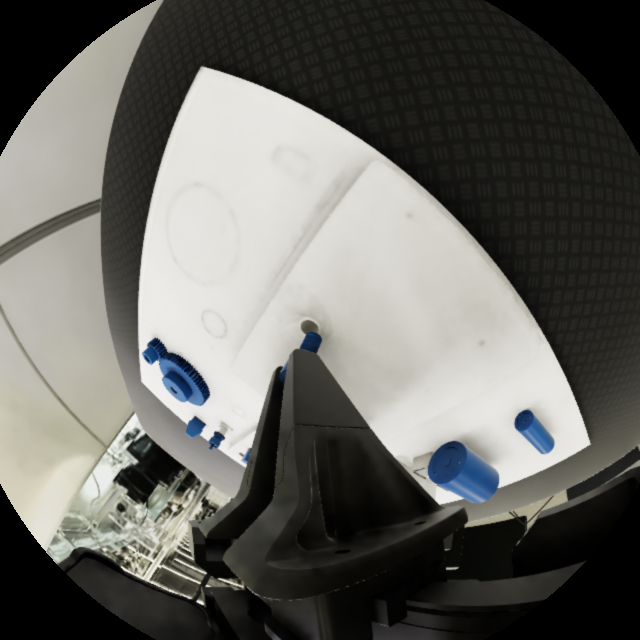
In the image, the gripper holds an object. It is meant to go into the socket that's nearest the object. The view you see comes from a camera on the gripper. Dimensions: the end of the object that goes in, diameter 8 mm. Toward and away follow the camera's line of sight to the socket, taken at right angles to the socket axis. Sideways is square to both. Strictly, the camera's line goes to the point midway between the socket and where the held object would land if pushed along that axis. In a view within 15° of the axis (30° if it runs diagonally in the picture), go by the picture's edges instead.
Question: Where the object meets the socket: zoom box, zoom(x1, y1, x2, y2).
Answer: zoom(270, 280, 370, 380)
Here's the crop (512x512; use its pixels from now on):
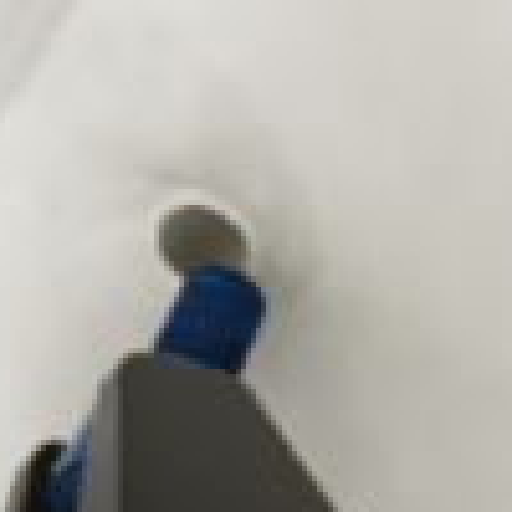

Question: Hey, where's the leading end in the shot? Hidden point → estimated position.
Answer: [223, 299]

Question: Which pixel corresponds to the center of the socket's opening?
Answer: [202, 248]

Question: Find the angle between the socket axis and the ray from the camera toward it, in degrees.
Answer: 40°

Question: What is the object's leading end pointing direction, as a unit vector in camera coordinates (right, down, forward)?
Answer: [0.25, -0.54, 0.80]

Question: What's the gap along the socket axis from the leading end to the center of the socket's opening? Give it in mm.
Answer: 1.4 mm

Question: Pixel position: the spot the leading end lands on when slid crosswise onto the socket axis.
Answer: [197, 256]

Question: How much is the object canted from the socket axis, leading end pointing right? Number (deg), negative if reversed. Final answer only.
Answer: -5
